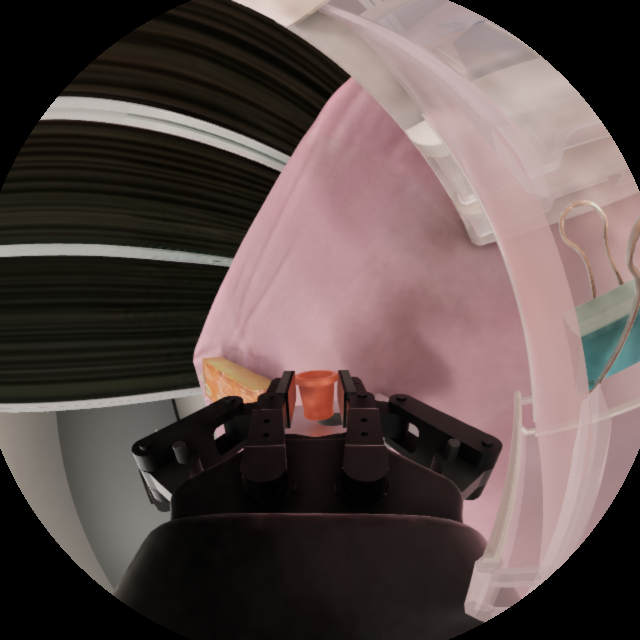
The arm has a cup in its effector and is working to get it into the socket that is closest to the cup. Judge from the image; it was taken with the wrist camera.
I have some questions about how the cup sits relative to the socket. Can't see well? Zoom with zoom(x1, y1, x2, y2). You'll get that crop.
zoom(260, 350, 380, 470)
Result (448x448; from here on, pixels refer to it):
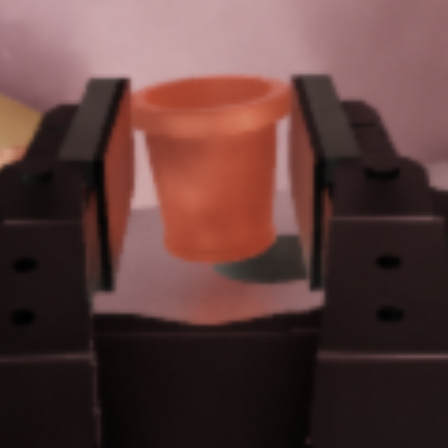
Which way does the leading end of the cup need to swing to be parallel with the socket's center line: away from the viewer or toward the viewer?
Toward
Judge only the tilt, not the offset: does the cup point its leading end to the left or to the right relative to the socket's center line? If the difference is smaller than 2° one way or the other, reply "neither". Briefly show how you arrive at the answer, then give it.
Leading end at [220, 241]
20 mm back along its center line: [211, 142]
If it were straight, that would be at [209, 140]
The difference has a component of 1.9 px to the right
At about 5.46 px/mm, that's 1.9 / 5.46 = 0.3 mm
Its tail end leans asin(0.3 / 20) = 1° that way, so its leading end points to the left
=> neither
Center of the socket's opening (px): [280, 257]
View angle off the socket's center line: 69°
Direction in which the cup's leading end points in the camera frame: [0.07, 1.00, 0.00]
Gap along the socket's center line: 6.3 mm
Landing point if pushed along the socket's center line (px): [223, 271]
